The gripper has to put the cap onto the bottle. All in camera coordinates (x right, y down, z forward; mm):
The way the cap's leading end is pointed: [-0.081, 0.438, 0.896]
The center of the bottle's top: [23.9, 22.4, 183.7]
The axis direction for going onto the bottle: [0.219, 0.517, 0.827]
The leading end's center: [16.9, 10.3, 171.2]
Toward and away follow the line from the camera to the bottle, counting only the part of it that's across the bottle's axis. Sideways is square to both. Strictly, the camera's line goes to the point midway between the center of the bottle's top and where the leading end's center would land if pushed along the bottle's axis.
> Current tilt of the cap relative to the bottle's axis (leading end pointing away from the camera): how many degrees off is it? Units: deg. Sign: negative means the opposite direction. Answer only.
9.3
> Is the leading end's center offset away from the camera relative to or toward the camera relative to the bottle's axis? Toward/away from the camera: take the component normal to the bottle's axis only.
Away
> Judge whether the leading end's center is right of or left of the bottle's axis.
Left
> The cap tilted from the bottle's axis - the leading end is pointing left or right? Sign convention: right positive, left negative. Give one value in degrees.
-15.8
